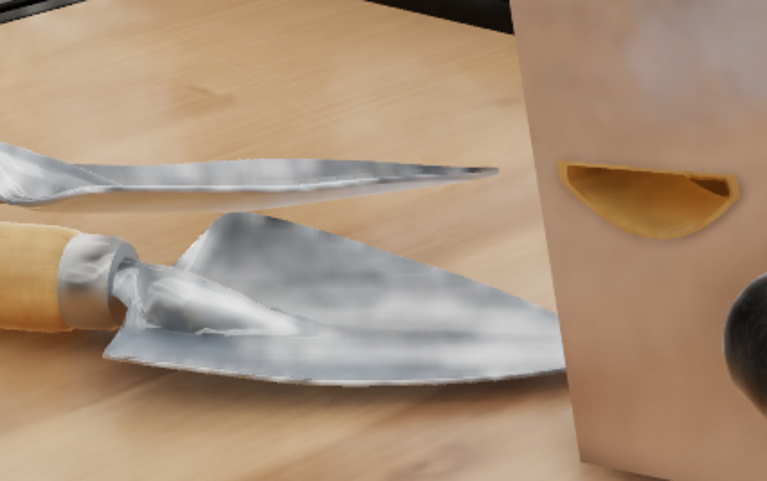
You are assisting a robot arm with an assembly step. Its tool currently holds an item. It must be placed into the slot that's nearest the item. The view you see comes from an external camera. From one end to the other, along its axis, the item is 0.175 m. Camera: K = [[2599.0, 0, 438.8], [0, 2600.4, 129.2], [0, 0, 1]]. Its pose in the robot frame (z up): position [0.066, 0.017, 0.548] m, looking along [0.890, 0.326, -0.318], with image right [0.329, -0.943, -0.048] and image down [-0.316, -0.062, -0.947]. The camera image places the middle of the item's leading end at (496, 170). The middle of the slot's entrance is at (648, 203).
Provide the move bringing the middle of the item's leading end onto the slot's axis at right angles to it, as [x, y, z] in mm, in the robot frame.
[-4.2, -8.1, -7.3]
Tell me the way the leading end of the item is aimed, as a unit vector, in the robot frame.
[0.81, -0.56, -0.18]
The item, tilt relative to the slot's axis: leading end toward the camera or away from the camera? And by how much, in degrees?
toward, 2°
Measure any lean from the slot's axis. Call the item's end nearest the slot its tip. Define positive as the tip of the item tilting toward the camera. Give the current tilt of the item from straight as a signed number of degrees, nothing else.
2
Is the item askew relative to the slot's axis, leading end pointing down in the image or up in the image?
down
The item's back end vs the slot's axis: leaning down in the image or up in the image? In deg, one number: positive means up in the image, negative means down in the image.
12
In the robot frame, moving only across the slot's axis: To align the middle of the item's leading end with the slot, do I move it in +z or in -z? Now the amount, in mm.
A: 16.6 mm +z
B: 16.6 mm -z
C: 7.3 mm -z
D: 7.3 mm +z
C
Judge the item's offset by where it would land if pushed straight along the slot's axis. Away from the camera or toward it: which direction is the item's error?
Away from the camera.
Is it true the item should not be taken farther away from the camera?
Yes
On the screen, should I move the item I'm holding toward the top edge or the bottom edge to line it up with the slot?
bottom
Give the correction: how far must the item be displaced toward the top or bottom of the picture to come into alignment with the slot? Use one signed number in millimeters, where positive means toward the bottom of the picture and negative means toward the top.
+10.7 mm
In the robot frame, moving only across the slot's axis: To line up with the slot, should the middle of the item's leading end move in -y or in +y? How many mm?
-y, 8.1 mm
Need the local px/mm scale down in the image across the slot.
7.9
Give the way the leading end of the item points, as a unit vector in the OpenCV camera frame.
[0.80, -0.05, 0.59]
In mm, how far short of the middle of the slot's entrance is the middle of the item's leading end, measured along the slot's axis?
17.9 mm
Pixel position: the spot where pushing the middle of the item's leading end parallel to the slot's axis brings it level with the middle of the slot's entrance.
(595, 134)
